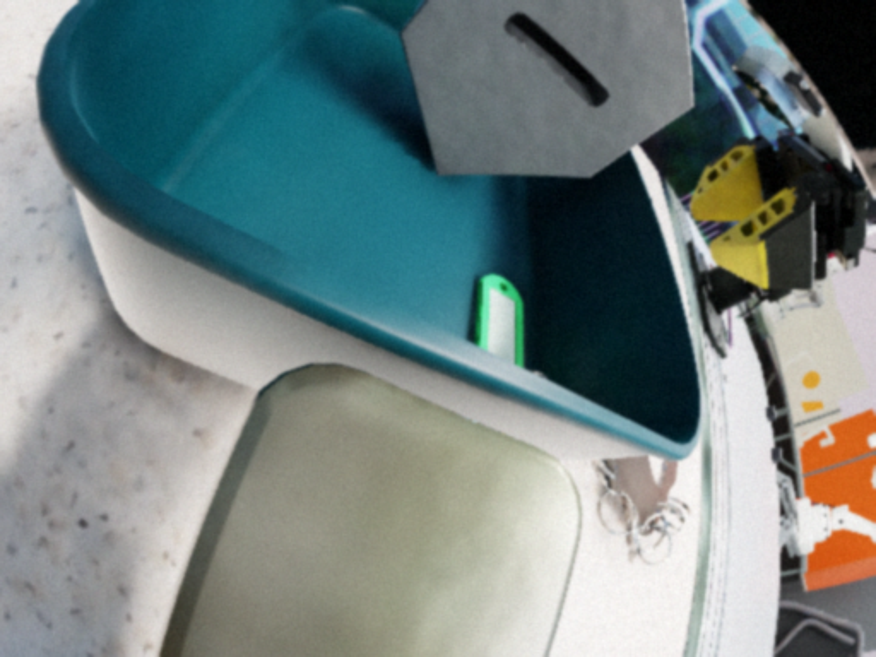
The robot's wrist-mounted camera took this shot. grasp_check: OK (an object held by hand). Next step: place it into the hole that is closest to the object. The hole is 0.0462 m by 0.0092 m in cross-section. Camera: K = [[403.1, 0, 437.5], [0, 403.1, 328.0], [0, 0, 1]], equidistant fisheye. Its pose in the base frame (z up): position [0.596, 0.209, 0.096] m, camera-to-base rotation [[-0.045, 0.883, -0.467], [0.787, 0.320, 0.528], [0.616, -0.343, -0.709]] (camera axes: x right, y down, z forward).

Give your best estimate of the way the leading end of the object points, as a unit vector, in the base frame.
[-0.97, 0.23, 0.11]

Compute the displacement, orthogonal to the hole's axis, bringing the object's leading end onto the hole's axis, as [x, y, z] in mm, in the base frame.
[1.6, 23.2, 14.1]

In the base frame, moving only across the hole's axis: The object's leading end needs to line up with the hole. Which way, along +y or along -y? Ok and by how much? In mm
+y, 23 mm

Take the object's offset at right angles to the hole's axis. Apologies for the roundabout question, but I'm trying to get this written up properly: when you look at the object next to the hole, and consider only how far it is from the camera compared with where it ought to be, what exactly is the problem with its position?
It's too close to the camera

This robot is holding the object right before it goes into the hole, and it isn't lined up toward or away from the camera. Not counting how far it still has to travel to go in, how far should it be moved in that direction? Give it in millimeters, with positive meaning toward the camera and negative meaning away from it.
-11 mm

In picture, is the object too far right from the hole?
No

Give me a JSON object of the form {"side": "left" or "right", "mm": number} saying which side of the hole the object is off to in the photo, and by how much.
{"side": "left", "mm": 25}

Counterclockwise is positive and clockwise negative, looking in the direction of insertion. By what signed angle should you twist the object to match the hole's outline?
-12°

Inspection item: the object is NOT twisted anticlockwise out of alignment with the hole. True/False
False

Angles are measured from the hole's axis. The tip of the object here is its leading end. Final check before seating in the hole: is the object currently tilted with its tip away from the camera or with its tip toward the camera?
It is tilted with its tip 4° away from the camera.

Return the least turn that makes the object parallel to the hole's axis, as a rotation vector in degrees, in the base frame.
[0, -6, 9]

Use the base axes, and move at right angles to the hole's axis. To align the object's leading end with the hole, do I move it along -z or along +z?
+z
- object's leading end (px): (453, 414)
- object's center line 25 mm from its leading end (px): (388, 615)
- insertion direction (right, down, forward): [0.10, -0.86, 0.50]
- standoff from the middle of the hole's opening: 121 mm
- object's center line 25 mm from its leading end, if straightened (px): (432, 623)
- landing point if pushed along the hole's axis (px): (480, 43)
